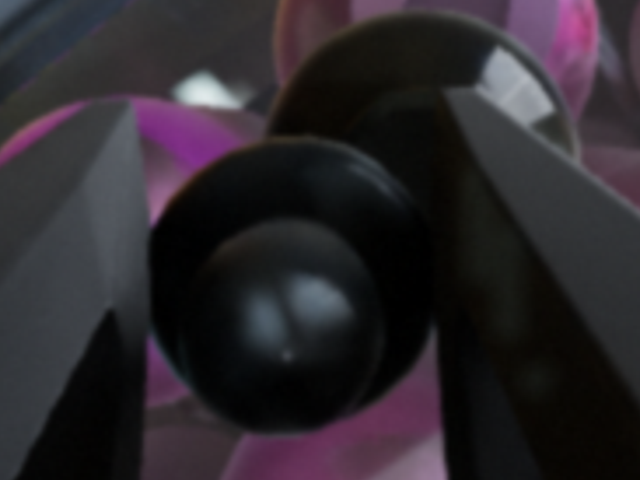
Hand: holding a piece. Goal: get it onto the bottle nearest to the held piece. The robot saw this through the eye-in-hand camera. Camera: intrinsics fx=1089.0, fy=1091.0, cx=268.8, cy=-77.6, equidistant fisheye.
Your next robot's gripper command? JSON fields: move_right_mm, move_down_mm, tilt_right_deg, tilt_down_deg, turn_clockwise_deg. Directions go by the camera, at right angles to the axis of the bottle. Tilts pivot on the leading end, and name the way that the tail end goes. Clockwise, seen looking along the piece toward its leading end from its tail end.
{"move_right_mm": 10.8, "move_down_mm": -6.6, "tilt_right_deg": -4, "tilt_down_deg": 0, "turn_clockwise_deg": 0}
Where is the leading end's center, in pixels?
[294, 266]
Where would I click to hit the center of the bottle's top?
[425, 184]
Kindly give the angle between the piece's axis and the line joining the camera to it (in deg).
8°
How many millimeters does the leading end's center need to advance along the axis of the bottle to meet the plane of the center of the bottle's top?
Unclear from nearly end-on: probably 0 to 11 mm. A side view would settle it.
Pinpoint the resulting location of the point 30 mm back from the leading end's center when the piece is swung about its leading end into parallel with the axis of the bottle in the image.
[244, 336]
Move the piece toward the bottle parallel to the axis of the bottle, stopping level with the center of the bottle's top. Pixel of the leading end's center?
[298, 261]
